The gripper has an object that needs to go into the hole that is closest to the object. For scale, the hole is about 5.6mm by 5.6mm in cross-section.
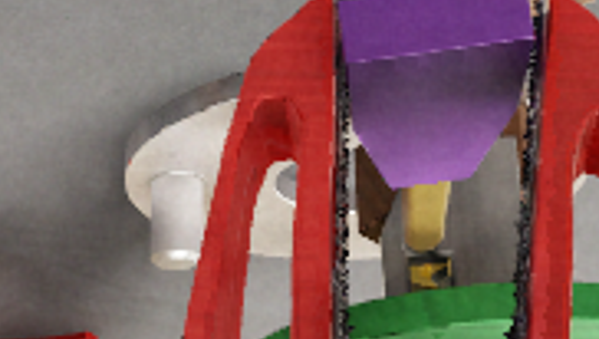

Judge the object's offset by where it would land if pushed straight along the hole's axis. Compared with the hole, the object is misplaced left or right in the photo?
Left
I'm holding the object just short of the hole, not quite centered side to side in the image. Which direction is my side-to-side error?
Leftward.
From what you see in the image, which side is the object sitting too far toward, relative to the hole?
The left
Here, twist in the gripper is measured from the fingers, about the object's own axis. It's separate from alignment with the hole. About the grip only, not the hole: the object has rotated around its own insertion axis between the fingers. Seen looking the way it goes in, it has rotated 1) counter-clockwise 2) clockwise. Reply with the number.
1
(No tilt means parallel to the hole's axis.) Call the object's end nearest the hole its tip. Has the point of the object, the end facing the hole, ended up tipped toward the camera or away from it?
Away from it
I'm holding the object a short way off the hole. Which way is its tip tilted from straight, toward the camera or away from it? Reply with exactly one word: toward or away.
away
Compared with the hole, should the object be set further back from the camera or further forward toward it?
Further forward
